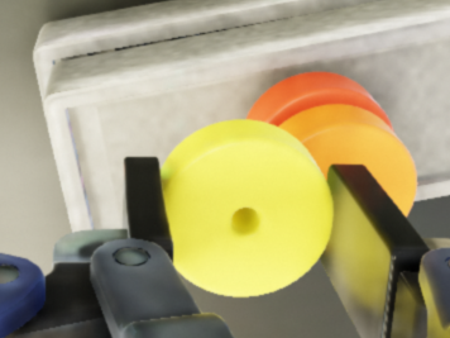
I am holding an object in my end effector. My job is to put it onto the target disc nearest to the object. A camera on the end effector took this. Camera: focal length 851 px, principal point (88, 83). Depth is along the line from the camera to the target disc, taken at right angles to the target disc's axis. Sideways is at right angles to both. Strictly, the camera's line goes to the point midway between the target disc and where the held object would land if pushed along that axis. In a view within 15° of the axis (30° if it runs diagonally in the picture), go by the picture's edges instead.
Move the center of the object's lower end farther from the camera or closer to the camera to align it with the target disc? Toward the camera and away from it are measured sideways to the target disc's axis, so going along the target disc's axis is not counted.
Farther
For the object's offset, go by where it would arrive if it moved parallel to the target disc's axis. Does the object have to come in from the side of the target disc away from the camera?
No
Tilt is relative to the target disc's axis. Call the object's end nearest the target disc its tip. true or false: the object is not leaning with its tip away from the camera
false
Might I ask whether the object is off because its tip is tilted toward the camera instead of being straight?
No
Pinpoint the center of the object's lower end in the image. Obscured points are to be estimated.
(237, 195)
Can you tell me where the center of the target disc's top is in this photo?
(341, 195)
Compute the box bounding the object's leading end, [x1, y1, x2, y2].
[154, 117, 320, 268]
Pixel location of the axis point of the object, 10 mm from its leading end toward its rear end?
(244, 218)
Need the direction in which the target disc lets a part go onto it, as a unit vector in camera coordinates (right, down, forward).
[-0.03, -0.39, 0.92]
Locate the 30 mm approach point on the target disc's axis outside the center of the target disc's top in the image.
(389, 278)
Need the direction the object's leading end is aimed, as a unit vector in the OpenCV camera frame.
[0.01, -0.31, 0.95]
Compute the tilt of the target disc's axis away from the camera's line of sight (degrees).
35 degrees
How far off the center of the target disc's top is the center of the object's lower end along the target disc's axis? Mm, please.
9.6 mm
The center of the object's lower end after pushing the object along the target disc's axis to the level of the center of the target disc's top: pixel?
(228, 172)
